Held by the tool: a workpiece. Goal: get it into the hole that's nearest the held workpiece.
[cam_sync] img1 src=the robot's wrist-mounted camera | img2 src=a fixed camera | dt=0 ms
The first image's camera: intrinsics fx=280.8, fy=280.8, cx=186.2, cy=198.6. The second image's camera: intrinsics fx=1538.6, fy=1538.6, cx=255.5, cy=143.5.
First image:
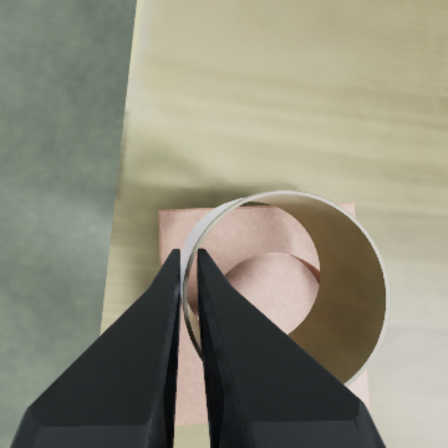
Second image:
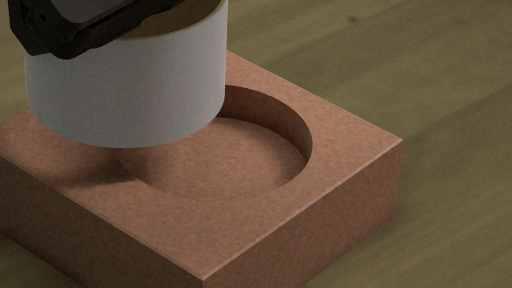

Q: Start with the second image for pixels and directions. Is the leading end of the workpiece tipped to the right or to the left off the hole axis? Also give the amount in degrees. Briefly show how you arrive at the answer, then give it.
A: Leading end at x=125, y=91
20 mm back along its center line: x=125, y=48
If it were straight, that would be at x=125, y=49
The difference has a component of 0.3 px to the left
At about 2.54 px/mm, that's 0.3 / 2.54 = 0.1 mm
Its tail end leans asin(0.1 / 20) = 0° that way
Final answer: 0 degrees
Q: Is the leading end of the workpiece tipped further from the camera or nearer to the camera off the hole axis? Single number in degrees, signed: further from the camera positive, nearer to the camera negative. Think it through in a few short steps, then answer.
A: If it were straight, the workpiece would be seen about 56° from end-on
It's seen about 57° from end-on
Its tail end leans 57 - 56 = 1° further from the camera, so its leading end points nearer to the camera
Final answer: -1
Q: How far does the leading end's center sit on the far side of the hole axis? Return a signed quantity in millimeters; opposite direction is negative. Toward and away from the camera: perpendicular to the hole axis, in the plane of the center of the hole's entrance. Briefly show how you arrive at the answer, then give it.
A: The second image: leading end at x=125, y=91, hole at x=212, y=138
The first image: leading end at x=251, y=271, hole at x=274, y=321
Let g be the gap along the axis, d the offset away from the second image's camera, and s the offset to the right in the second image
s ≈ -35.5 mm
In the second image it looks 17.9 mm out along the axis: 0.81 g + 0.58 d + 0.02 s = 17.9
In the first image it looks 9.8 mm across the axis (right is positive): 1.0 d + 0.01 s = 9.8
Solving: g = 15.7 mm, d = 10.2 mm
Final answer: 10.2
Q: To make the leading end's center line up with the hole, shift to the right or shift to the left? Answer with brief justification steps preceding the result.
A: Leading end at x=125, y=91, hole at x=212, y=138
Gap along the axis ≈ 15.7 mm
Pushed straight in, it lands at x=125, y=123
Its miss has a component of 87.4 px to the left
Scale that way ≈ 2.46 px/mm
Offset = 87.4 / 2.46 = 35.5 mm
Final answer: right
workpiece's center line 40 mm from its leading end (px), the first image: x=280, y=289
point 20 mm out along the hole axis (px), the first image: x=288, y=335
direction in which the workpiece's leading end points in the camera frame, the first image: [-0.06, 0.08, 1.00]
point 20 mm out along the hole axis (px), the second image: x=214, y=98
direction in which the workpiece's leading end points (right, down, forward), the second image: [-0.04, 0.82, 0.57]
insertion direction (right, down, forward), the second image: [-0.05, 0.81, 0.58]
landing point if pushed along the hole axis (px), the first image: x=244, y=266
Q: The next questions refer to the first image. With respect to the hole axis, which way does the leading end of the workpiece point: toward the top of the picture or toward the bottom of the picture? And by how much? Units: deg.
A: down, 1 degree
